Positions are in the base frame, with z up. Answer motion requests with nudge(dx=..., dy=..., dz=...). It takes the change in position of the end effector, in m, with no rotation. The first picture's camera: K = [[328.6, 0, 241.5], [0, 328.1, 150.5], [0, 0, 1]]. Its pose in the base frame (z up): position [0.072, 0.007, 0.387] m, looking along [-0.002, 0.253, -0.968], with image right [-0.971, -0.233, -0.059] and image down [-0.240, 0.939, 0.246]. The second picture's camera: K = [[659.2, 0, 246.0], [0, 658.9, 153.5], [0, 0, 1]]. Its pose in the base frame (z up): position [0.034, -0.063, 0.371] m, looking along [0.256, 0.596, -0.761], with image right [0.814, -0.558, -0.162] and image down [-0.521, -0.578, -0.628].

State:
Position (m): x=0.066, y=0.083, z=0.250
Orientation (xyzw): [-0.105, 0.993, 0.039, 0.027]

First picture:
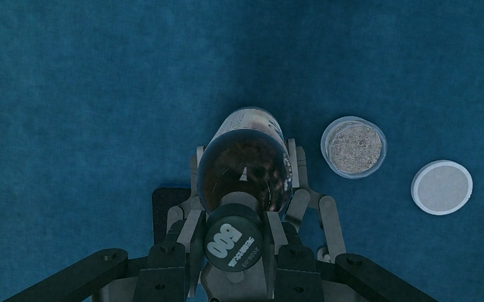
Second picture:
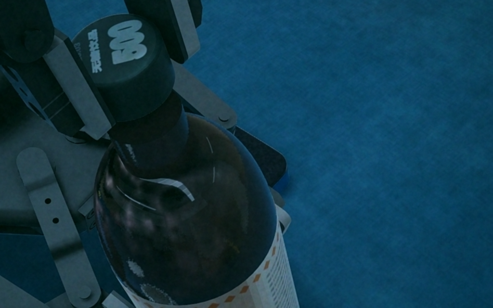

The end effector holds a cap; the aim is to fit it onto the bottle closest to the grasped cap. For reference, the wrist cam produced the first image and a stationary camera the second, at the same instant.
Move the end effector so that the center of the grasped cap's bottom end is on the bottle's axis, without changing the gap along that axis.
nudge(dx=-0.001, dy=-0.005, dz=0.000)
